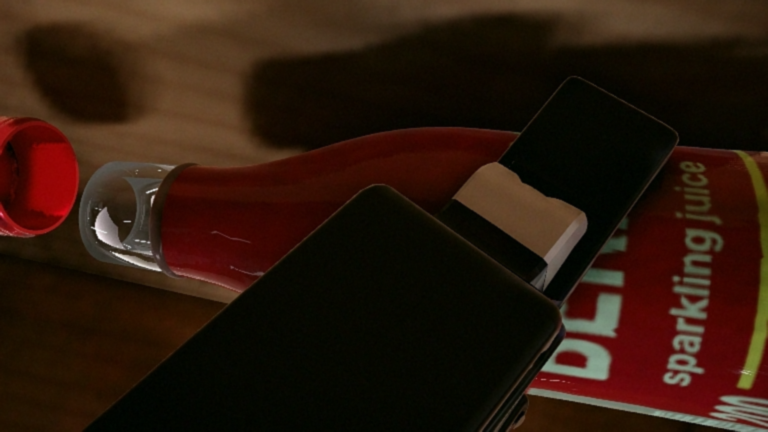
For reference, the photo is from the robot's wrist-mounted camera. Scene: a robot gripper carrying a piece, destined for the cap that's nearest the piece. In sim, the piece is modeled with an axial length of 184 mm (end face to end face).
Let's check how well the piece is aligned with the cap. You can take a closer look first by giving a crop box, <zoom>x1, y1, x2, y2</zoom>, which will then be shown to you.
<zoom>0, 0, 400, 400</zoom>
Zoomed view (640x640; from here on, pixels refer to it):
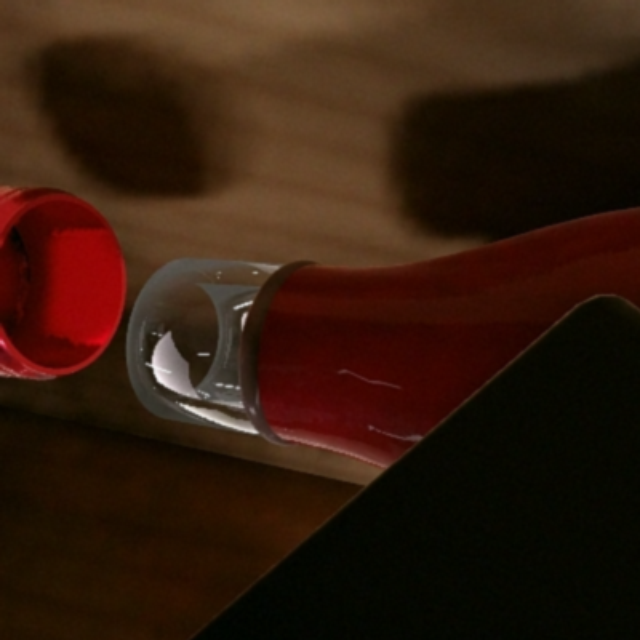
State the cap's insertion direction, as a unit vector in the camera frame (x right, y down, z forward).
[-0.98, -0.07, 0.20]
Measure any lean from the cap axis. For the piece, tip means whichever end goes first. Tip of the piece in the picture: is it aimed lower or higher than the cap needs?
higher
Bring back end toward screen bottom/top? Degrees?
Toward screen top, 2°
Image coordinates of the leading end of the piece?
[183, 338]
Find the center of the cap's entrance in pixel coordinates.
[63, 285]
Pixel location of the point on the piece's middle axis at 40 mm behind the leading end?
[430, 369]
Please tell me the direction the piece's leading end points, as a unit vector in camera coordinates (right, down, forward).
[-0.97, -0.11, 0.21]
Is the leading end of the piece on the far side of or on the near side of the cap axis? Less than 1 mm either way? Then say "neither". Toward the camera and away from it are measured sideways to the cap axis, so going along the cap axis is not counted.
Far side
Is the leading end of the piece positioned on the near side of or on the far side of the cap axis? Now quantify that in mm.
Far side, 6.3 mm
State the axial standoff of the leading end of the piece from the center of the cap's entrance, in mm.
16.0 mm
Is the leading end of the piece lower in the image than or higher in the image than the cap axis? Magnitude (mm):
Lower, 6.7 mm
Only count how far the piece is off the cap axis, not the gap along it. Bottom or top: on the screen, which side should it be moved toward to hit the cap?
top
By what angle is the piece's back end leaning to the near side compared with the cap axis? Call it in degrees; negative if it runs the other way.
1
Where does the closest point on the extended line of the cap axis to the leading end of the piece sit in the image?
[159, 291]
